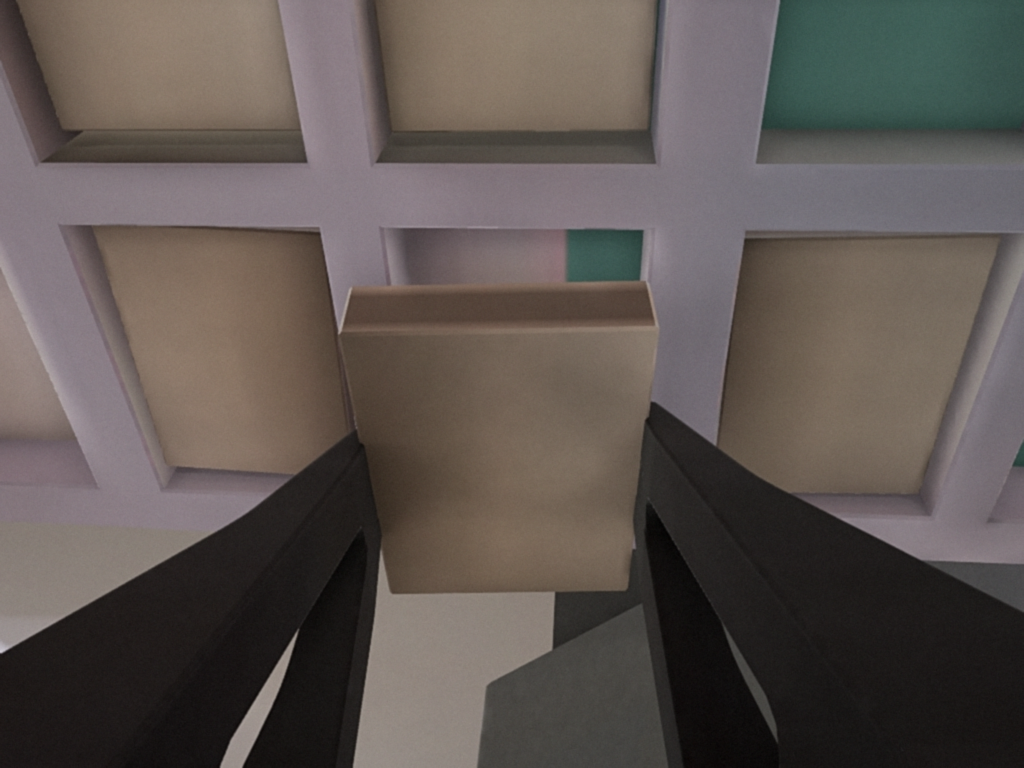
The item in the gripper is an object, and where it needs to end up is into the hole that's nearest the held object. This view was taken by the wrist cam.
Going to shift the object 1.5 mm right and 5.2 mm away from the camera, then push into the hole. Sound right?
No. Swing the object's tail end 5° left and 4° towards the camera, pivoting on its leading end. Then make that move, and guide it straight in.
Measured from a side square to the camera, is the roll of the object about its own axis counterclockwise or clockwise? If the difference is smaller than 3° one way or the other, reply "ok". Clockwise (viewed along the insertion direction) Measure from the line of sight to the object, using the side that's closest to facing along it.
ok
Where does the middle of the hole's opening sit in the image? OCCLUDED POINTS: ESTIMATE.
(520, 382)
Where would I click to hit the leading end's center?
(504, 430)
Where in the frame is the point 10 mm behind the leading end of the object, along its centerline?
(504, 482)
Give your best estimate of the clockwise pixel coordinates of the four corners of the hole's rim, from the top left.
(381, 227), (653, 229), (631, 506), (418, 500)
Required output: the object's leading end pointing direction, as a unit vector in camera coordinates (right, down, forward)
[0.00, -0.66, 0.75]
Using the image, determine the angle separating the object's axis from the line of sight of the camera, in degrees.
45
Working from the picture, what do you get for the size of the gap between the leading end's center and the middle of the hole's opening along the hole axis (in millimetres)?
19.1
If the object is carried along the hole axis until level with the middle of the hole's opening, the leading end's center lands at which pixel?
(514, 356)
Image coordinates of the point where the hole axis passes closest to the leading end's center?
(511, 458)
